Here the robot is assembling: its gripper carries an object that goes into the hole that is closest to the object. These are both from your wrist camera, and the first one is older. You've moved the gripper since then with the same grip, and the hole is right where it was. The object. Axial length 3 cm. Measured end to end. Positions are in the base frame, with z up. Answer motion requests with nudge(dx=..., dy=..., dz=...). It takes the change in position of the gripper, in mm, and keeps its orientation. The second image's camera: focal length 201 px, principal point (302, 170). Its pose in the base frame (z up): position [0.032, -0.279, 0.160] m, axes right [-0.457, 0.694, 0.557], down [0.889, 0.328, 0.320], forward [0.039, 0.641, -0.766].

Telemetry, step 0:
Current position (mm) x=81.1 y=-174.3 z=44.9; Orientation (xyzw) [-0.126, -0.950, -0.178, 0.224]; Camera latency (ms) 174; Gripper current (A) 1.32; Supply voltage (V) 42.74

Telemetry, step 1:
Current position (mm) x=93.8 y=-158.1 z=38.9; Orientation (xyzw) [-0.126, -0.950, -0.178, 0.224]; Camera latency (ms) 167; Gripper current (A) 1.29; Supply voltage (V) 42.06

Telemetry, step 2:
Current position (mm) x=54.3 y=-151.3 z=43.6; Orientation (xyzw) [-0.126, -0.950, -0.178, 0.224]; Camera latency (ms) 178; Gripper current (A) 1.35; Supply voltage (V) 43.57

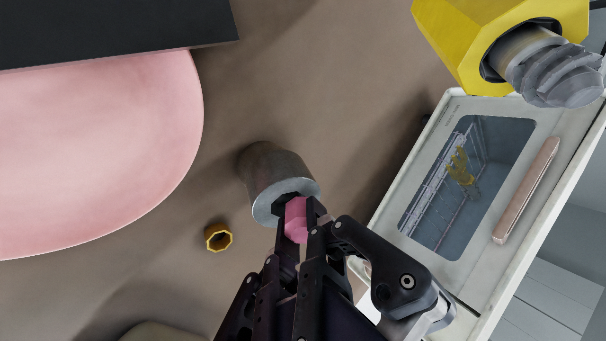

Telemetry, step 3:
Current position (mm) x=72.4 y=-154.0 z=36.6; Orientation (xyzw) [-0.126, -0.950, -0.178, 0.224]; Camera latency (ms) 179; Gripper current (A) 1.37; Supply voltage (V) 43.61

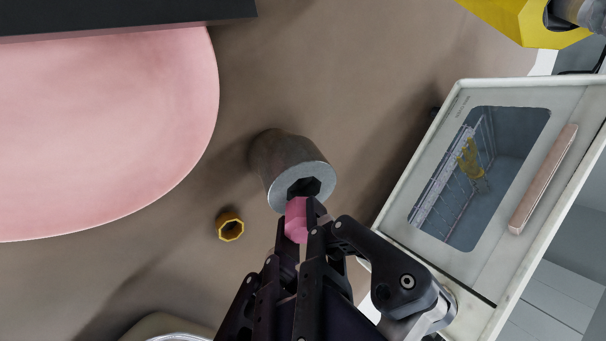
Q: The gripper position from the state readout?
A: x=72.4 y=-154.0 z=36.6
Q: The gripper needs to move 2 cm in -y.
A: nudge(dx=0.0, dy=-20.0, dz=0.0)
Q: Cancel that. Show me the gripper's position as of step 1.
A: x=93.8 y=-158.1 z=38.9
